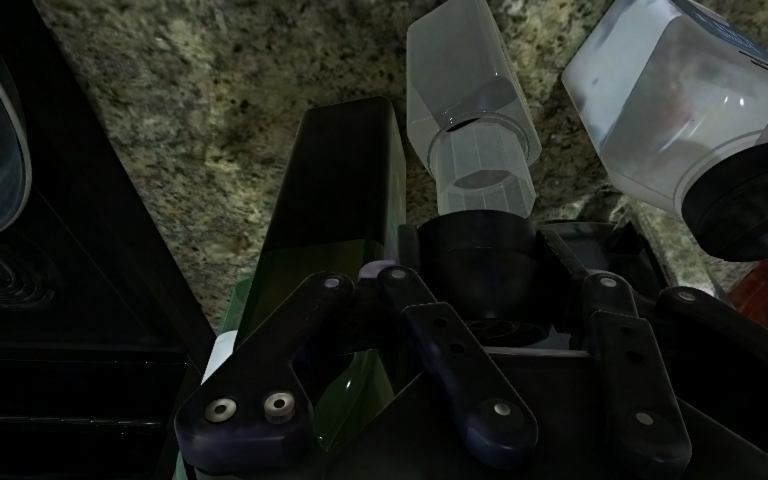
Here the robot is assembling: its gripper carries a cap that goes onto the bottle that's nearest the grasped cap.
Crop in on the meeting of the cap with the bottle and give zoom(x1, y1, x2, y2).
zoom(300, 130, 610, 440)
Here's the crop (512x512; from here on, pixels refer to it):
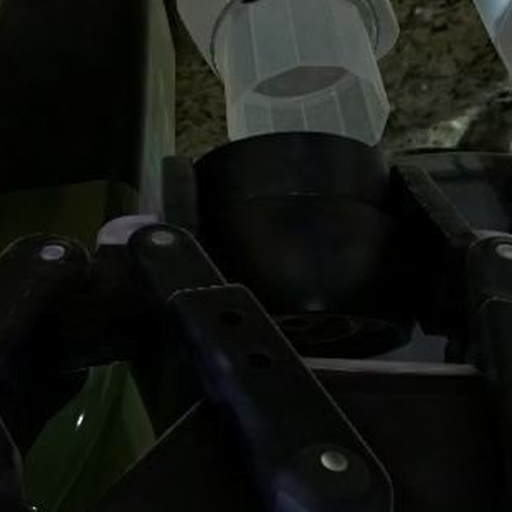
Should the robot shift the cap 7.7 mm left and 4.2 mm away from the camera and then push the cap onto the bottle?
Not yet. That move goes the wrong way. Swing the cap's tail end 3.7° right and 16.4° toward the camera, pivoting on its leading end. Shift the cap 7.7 mm right and 4.2 mm away from the camera. Then guide it straight on.
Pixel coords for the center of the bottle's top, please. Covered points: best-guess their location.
(307, 123)
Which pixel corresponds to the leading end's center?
(284, 179)
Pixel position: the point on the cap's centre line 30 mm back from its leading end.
(293, 302)
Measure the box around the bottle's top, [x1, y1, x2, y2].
[228, 61, 388, 176]
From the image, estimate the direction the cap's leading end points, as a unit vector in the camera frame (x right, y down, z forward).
[0.02, -0.90, 0.44]
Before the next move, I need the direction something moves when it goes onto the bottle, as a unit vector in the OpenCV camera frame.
[0.03, -0.74, 0.68]
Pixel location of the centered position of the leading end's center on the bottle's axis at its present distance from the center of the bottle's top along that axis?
(318, 186)
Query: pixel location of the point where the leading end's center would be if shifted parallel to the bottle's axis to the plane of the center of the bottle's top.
(275, 116)
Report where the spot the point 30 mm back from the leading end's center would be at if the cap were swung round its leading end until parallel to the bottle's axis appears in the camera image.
(298, 284)
